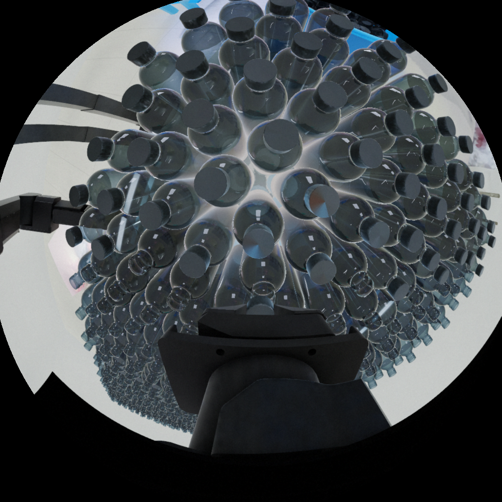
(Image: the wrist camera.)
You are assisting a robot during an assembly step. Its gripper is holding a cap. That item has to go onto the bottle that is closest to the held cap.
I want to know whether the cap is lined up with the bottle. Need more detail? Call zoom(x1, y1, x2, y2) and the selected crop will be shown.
zoom(210, 250, 310, 350)
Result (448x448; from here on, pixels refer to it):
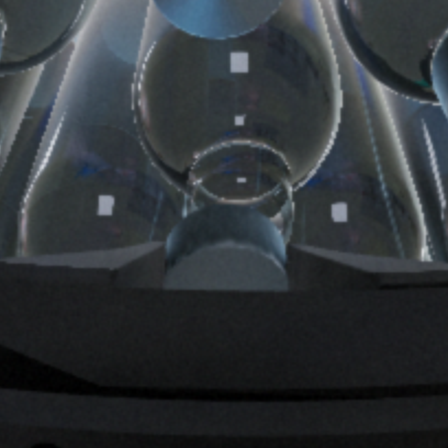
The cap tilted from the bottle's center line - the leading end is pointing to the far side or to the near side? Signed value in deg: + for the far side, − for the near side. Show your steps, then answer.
If it were straight, the cap would be seen about 42° from end-on
It's seen about 35° from end-on
Its rear end leans 42 - 35 = 7° to the near side, so its leading end points to the far side
So: 7
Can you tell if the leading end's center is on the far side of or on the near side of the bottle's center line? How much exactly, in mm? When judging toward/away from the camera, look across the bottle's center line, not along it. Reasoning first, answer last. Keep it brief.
Leading end at (224, 254), bottle at (241, 227)
Gap along the axis ≈ 4.9 mm
Pushed straight on, it lands at (224, 240)
Its miss has a component of 12.7 px to the far side
Scale that way ≈ 3.19 px/mm
Offset = 12.7 / 3.19 = 4.0 mm
So: Far side, 4.0 mm
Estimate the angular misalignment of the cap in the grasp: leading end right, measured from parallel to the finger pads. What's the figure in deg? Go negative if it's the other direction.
0
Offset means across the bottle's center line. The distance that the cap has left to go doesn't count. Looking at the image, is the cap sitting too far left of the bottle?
Yes
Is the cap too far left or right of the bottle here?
left
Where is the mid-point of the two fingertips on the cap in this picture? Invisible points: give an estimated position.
(225, 271)
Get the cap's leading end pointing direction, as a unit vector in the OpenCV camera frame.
[0.03, -0.29, 0.96]
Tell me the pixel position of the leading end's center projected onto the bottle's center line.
(241, 241)
